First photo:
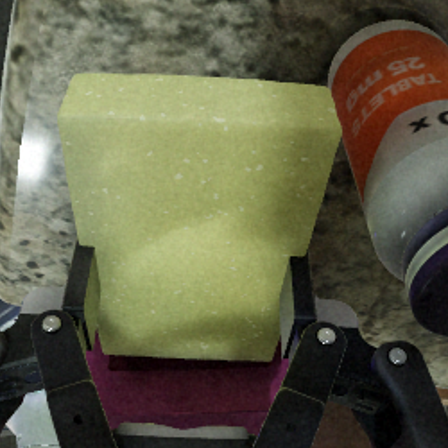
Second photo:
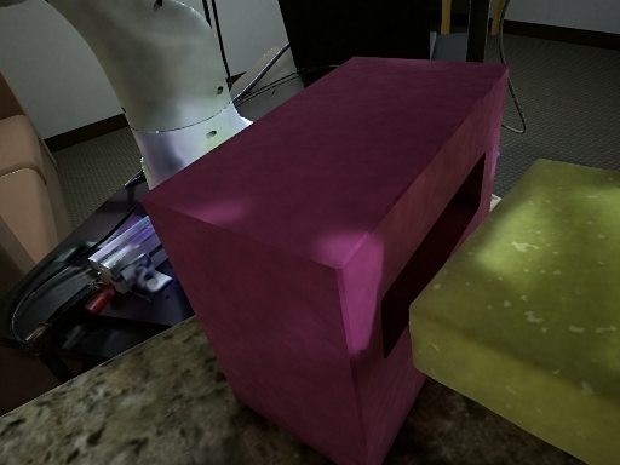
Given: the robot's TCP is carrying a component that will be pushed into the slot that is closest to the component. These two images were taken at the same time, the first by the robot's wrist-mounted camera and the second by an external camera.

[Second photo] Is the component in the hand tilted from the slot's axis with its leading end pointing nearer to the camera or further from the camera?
Further
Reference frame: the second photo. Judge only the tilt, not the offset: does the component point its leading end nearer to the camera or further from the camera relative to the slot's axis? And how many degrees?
Further, 8°
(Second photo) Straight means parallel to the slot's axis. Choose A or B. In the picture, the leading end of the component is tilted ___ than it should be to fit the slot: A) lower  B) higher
B
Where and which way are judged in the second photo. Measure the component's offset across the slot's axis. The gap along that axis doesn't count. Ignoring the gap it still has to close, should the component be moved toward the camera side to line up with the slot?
No
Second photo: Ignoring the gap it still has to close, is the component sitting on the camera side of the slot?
Yes
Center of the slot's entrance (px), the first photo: (189, 348)
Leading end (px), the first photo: (188, 338)
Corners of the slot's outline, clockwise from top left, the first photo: (112, 329), (269, 324), (272, 366), (107, 371)
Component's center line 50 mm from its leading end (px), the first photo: (191, 260)
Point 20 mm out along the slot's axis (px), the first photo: (183, 320)
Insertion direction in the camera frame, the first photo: [0.05, 0.65, 0.76]
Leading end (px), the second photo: (479, 250)
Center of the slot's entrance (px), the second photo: (441, 243)
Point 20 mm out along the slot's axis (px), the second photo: (520, 265)
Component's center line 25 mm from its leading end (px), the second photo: (590, 286)
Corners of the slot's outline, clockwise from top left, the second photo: (486, 149), (479, 206), (384, 362), (380, 301)
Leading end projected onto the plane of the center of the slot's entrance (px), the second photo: (440, 239)
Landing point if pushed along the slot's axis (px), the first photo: (190, 351)
